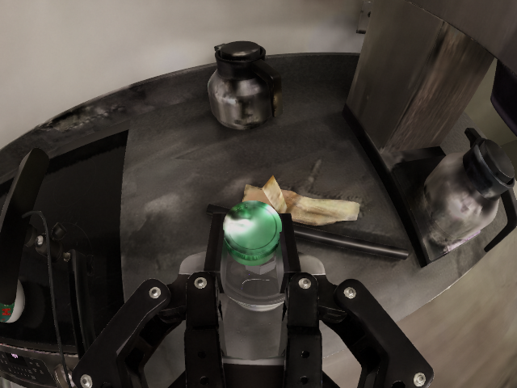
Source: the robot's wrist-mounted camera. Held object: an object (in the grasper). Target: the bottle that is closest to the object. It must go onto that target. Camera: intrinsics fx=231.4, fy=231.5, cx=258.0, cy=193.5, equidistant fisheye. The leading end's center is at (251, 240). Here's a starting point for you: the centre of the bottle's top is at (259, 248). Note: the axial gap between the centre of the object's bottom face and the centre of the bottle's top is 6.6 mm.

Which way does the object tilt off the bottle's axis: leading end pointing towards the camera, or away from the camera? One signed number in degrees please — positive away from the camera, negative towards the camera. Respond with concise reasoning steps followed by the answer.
If it were straight, the object would be seen about 20° from end-on
It's seen about 20° from end-on
Its top leans 20 - 20 = 0°
Final answer: 0

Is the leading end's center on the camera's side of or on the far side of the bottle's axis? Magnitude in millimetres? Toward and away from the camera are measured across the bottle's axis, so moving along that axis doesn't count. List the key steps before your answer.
Leading end at (251, 240), bottle at (259, 248)
Gap along the axis ≈ 6.6 mm
Pushed straight on, it lands at (252, 243)
Its miss has a component of 4.9 px away from the camera
Scale that way ≈ 1.59 px/mm
Offset = 4.9 / 1.59 = 3.1 mm
Final answer: 3.1 mm to the far side
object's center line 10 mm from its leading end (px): (251, 233)
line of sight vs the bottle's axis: 18°
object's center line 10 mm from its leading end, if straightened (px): (251, 233)
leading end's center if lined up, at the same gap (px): (259, 244)
